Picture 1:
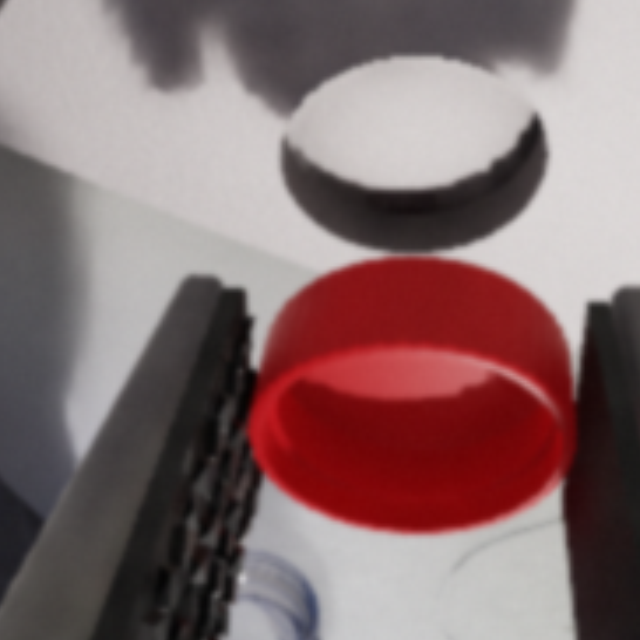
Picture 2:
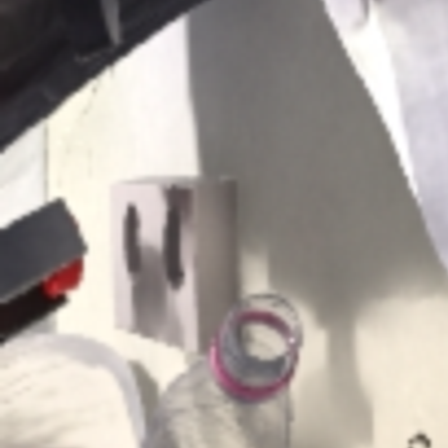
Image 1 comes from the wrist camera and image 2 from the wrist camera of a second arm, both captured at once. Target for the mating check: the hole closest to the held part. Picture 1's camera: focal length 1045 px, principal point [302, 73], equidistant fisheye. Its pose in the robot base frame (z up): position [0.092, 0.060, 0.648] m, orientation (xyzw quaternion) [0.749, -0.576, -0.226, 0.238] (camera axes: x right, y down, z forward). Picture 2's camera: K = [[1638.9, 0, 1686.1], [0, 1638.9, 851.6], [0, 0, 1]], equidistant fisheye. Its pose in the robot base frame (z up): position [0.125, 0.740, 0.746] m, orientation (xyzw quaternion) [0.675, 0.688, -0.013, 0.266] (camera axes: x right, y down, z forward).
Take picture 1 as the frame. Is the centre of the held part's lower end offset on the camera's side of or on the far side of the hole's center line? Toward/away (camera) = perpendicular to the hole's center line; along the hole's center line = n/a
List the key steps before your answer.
Picture 1: leading end at [417, 359], hole at [414, 163]
Picture 2: leading end at [73, 250], hole at [132, 243]
Let g be the gap along the axis, d the offset away from picture 1's camera, and s the offset to the right in picture 1
s ≈ 0.0 mm
In picture 1 it looks 19.5 mm out along the axis: 0.68 g + 0.73 d = 19.5
In picture 2 it looks 25.8 mm out along the axis: 0.97 g + 0.12 d + 0.22 s = 25.8
Solving: g = 26.3 mm, d = 2.2 mm
So: far side

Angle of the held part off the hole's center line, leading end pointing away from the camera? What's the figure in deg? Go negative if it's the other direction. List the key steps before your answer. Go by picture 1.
Leading end at [417, 359]
10 mm back along its center line: [411, 439]
If it were straight, that would be at [418, 444]
The difference has a component of 4.6 px towards the camera
At about 5.57 px/mm, that's 4.6 / 5.57 = 0.8 mm
Its back end leans asin(0.8 / 10) = 5° that way, so its leading end points away from the camera
So: 5

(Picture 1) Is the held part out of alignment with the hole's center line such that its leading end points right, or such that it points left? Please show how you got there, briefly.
Leading end at [417, 359]
10 mm back along its center line: [411, 439]
If it were straight, that would be at [418, 444]
The difference has a component of 6.1 px left
At about 10.77 px/mm, that's 6.1 / 10.77 = 0.6 mm
Its back end leans asin(0.6 / 10) = 3° that way, so its leading end points right
So: right
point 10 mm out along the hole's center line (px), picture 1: [415, 226]
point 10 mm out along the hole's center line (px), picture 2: [110, 247]
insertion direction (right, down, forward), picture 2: [0.38, -0.34, 0.86]
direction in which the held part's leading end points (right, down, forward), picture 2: [0.30, -0.40, 0.86]
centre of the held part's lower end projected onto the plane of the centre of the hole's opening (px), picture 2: [131, 238]
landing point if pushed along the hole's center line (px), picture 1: [414, 176]
